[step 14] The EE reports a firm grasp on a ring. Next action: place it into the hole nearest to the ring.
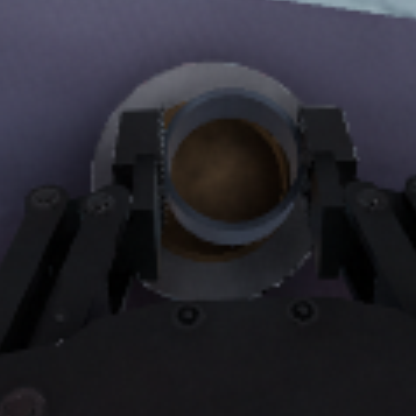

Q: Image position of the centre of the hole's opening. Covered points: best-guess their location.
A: (211, 177)
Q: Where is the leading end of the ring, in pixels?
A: (230, 175)
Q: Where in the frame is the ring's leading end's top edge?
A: (229, 110)
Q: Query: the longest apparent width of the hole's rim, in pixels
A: 150 px
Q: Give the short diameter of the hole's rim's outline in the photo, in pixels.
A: 147 px
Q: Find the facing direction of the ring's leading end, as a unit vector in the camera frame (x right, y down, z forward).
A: [-0.01, 0.46, 0.89]
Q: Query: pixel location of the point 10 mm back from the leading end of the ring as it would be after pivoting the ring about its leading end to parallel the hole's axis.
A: (232, 167)
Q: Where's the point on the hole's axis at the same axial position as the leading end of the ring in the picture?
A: (211, 174)
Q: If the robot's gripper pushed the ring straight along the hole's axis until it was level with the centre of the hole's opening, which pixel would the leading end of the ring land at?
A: (230, 178)
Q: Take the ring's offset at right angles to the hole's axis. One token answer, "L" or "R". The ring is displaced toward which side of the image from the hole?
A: R
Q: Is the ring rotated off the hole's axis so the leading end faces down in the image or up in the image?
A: Down
